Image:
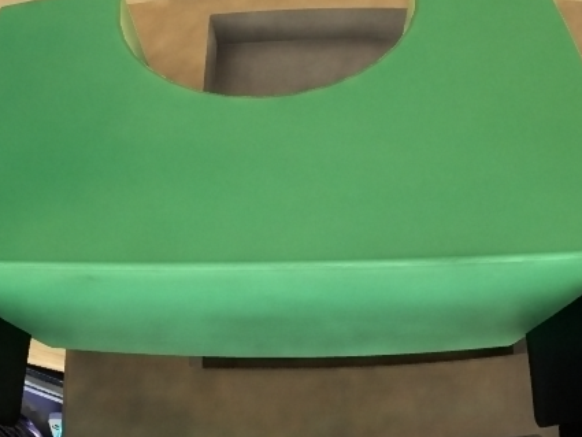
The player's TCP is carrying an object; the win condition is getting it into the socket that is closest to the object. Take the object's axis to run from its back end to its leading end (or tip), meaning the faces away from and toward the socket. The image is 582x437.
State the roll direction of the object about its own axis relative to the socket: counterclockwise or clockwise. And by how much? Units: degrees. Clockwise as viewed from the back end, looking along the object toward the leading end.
clockwise, 1°
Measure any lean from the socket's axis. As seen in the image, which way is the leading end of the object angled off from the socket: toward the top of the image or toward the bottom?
bottom
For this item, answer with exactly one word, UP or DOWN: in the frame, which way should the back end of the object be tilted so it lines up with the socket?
DOWN
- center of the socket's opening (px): (364, 273)
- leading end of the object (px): (278, 241)
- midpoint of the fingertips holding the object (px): (272, 103)
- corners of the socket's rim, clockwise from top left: (195, 194), (512, 185), (537, 352), (188, 369)
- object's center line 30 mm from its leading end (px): (262, 130)
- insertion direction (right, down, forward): [0.07, 0.37, 0.93]
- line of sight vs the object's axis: 24°
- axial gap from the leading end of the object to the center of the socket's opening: 30 mm
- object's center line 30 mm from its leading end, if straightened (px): (261, 150)
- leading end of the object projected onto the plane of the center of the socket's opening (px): (286, 285)
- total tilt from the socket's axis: 5°
